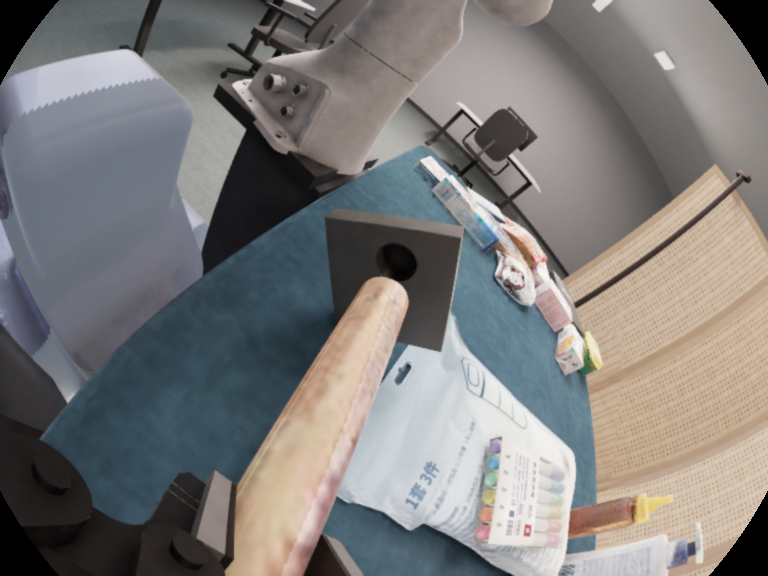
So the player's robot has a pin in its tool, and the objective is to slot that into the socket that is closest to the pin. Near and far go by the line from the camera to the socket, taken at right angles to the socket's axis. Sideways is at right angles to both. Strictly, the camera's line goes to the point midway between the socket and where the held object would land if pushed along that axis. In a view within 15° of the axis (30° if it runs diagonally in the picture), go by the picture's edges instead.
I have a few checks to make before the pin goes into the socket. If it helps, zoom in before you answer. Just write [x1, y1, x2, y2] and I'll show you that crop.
[230, 170, 540, 480]
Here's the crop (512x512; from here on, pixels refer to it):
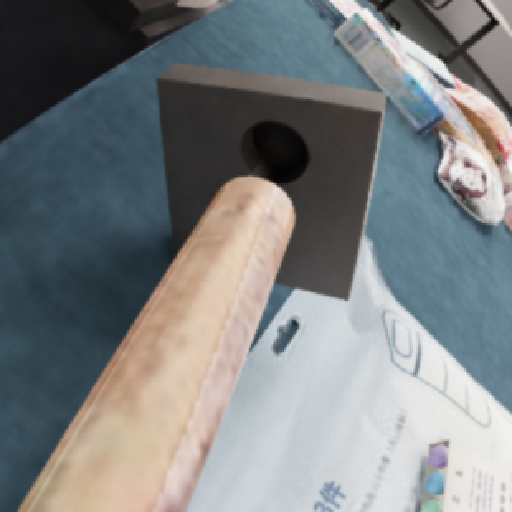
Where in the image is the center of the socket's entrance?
(274, 153)
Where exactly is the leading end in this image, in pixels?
(255, 209)
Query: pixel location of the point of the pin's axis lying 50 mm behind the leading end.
(200, 321)
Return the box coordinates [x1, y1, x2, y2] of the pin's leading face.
[218, 174, 295, 242]
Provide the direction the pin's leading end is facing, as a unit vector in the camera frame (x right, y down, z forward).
[0.26, -0.49, 0.83]
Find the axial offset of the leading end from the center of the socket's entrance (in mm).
40.5 mm
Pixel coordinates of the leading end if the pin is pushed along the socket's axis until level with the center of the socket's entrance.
(291, 148)
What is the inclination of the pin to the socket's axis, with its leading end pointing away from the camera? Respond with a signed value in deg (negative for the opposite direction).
5.5
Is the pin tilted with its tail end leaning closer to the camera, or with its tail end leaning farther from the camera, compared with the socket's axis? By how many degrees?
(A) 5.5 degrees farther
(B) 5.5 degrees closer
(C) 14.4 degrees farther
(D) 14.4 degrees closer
B
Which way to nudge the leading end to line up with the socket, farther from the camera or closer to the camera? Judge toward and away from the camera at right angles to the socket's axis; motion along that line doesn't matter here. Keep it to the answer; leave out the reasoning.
farther
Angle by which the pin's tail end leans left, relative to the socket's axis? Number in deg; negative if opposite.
-2.3
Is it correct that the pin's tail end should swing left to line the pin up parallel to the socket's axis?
yes
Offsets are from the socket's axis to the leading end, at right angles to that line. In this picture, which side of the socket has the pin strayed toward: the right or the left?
It has strayed toward the right.
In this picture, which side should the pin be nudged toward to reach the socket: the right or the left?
It should be nudged toward the left.
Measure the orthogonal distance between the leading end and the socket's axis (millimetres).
7.6 mm
